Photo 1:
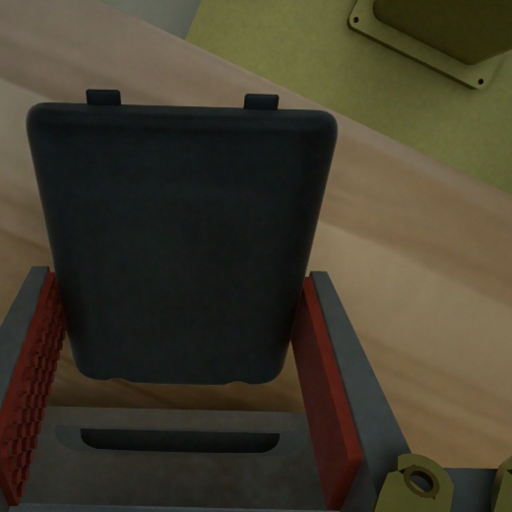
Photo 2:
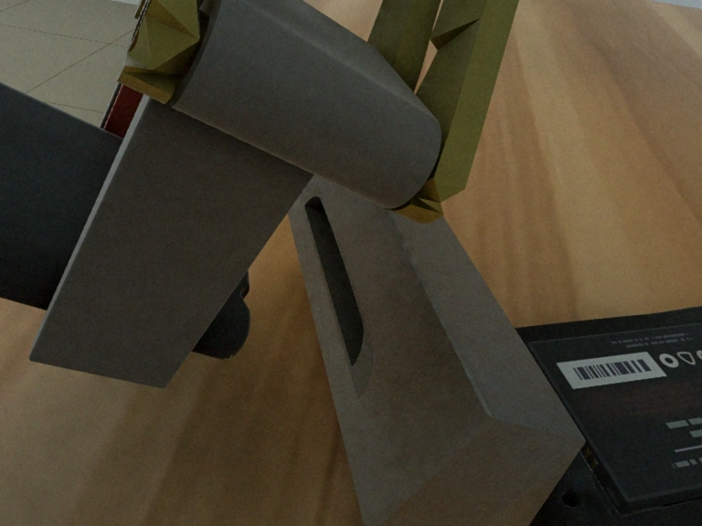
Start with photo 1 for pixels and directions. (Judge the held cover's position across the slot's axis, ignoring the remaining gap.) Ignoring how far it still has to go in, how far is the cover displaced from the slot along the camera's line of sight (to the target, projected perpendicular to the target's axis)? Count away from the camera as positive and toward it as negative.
+8 mm
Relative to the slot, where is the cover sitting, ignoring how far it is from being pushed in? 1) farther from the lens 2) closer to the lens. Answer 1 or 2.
1
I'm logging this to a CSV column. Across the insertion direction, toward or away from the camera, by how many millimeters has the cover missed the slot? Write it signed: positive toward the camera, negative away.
-8
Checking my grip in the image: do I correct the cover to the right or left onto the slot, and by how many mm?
Right, 1 mm
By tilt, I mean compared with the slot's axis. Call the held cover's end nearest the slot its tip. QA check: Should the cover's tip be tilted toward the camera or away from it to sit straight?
The tip should be tilted 3° toward the camera.
